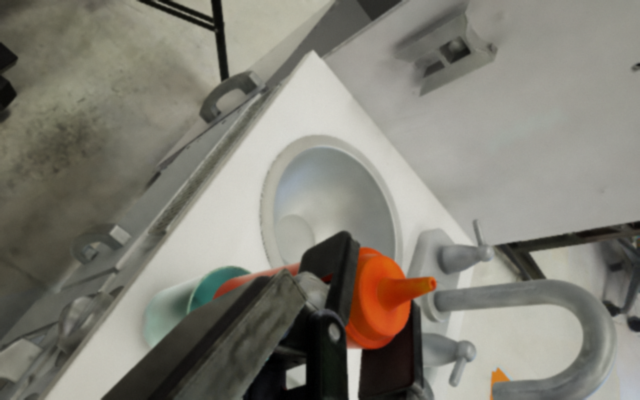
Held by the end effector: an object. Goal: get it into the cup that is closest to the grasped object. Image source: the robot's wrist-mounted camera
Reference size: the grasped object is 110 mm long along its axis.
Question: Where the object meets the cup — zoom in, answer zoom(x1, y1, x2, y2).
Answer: zoom(140, 20, 520, 400)
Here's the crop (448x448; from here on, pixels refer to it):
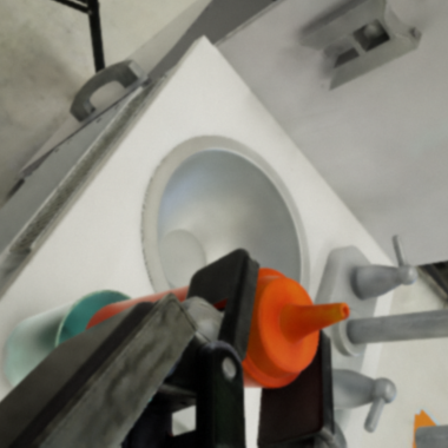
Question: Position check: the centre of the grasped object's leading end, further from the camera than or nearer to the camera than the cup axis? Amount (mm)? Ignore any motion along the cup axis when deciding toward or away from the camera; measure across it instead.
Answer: further, 2.0 mm
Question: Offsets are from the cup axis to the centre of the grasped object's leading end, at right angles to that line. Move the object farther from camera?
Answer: No
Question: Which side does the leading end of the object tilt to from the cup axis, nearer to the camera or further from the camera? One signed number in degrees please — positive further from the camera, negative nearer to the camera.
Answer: -1
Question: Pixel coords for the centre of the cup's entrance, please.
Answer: [109, 347]
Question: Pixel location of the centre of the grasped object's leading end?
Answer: [118, 344]
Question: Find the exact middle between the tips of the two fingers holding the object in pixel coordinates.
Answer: [263, 301]
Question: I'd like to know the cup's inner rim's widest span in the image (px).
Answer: 112 px
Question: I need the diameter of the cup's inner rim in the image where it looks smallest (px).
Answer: 95 px
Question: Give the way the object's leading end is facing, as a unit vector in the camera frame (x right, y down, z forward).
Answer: [-0.67, 0.25, 0.70]
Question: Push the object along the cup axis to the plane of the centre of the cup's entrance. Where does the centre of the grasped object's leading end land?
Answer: [113, 345]
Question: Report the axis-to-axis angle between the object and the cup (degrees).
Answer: 1 degree
